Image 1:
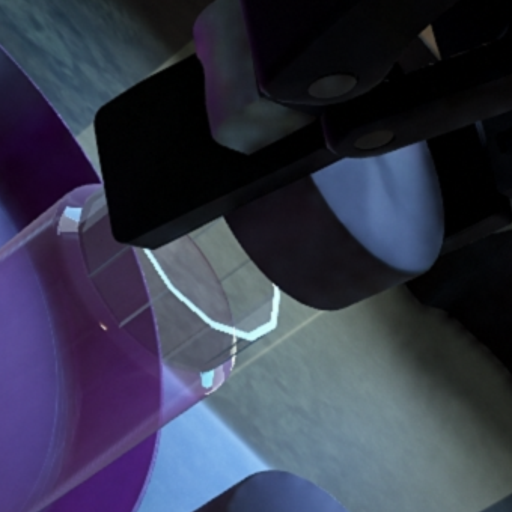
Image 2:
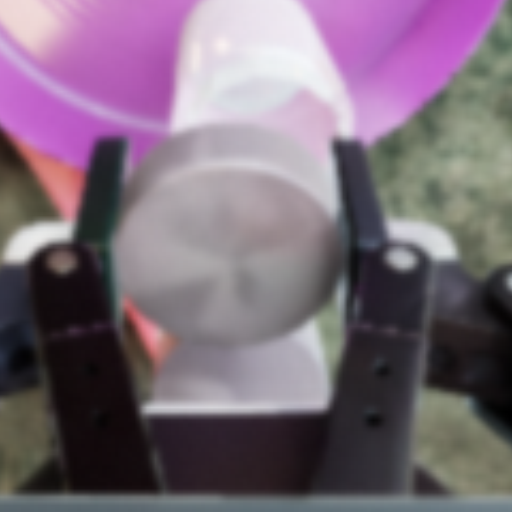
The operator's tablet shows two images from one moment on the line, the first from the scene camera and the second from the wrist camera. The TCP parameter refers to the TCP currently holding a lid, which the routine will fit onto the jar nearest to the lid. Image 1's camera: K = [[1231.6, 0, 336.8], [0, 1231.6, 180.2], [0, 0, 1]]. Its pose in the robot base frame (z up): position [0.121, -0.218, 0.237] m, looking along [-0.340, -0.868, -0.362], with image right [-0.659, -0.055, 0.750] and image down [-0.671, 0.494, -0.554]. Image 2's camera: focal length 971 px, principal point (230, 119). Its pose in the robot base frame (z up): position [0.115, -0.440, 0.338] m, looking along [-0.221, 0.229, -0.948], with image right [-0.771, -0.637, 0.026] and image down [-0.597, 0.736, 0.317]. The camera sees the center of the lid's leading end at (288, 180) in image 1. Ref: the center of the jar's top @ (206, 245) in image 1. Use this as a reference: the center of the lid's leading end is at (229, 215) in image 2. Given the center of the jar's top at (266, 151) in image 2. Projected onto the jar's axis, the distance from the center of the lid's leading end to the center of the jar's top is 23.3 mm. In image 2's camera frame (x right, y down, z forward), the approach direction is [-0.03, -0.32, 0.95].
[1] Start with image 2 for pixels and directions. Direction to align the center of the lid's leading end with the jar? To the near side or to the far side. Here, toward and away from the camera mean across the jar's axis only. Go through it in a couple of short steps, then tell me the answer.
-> Image 2: leading end at (229, 215), jar at (266, 151)
Image 1: leading end at (288, 180), jar at (206, 245)
Let g be the gap along the axis, d the offset away from image 2's camera, and s the offset to the right in image 2
s ≈ -9.3 mm
In image 2 it looks 11.2 mm out along the axis: 0.35 g + 0.93 d + 0.06 s = 11.2
In image 1 it looks 15.9 mm out along the axis: 0.88 g - 0.19 d + 0.43 s = 15.9
Solving: g = 23.4 mm, d = 3.8 mm
=> Near side
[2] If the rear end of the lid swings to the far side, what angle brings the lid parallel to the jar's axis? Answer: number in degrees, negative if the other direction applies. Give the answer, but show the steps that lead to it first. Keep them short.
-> Leading end at (229, 215)
10 mm back along its center line: (229, 245)
If it were straight, that would be at (230, 237)
The difference has a component of 8.9 px to the far side
At about 4.83 px/mm, that's 8.9 / 4.83 = 1.8 mm
Its rear end leans asin(1.8 / 10) = 10° that way, so its leading end points to the near side
=> -10
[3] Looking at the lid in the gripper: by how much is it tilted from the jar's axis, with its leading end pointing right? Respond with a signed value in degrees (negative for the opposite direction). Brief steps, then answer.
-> Leading end at (229, 215)
10 mm back along its center line: (229, 245)
If it were straight, that would be at (230, 237)
The difference has a component of 2.1 px left
At about 5.32 px/mm, that's 2.1 / 5.32 = 0.4 mm
Its rear end leans asin(0.4 / 10) = 2° that way, so its leading end points right
=> 2
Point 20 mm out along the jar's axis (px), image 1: (293, 179)
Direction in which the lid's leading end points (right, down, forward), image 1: [-0.80, 0.40, 0.46]
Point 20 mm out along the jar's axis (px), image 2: (272, 186)
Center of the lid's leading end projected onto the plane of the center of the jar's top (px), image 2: (226, 171)
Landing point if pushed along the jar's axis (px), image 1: (181, 260)
